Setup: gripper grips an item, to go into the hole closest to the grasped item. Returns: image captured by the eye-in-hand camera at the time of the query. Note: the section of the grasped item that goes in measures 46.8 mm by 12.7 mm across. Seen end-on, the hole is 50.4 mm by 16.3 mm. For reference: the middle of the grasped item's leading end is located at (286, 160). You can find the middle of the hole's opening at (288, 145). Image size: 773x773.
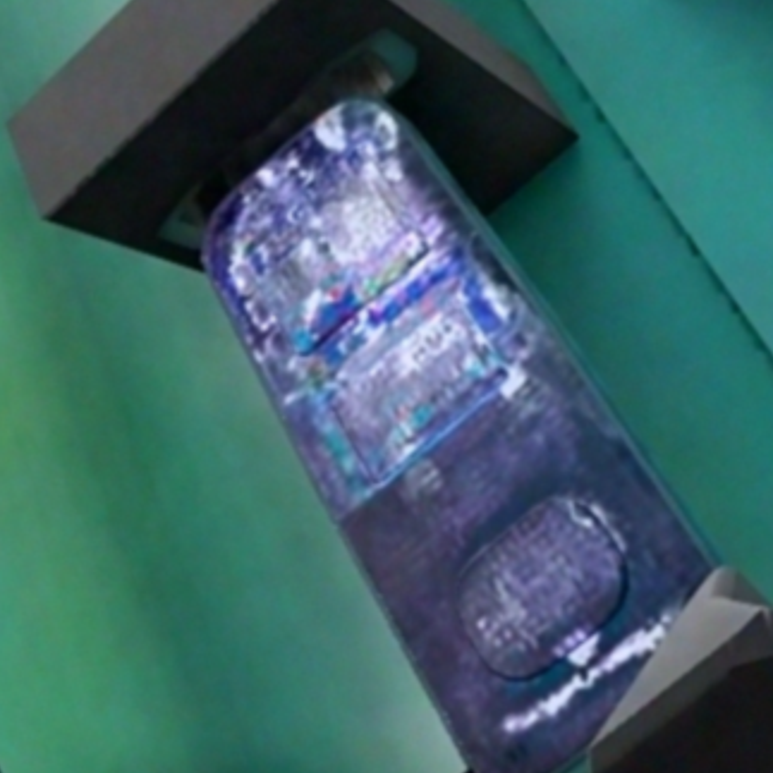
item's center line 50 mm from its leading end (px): (411, 362)
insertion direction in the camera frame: [-0.45, -0.71, 0.55]
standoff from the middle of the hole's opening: 2.7 mm
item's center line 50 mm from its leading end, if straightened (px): (399, 373)
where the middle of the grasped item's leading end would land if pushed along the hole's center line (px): (280, 150)
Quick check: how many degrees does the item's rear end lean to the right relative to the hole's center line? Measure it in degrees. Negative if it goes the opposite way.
+3
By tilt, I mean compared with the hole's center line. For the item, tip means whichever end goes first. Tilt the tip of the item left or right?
Right
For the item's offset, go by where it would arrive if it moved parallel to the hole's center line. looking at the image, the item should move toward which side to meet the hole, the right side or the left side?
the right side
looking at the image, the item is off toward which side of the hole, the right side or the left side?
the left side
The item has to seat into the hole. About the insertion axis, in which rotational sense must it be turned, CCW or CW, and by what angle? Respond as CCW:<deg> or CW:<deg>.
CCW:5
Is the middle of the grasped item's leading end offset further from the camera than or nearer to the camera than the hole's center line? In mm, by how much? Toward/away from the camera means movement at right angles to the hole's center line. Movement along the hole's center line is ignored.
further, 0.4 mm
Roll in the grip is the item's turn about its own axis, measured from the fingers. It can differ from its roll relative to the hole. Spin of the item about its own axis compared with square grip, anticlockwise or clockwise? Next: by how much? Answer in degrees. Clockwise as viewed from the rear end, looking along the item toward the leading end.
clockwise, 6°
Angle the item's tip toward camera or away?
toward
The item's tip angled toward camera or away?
away
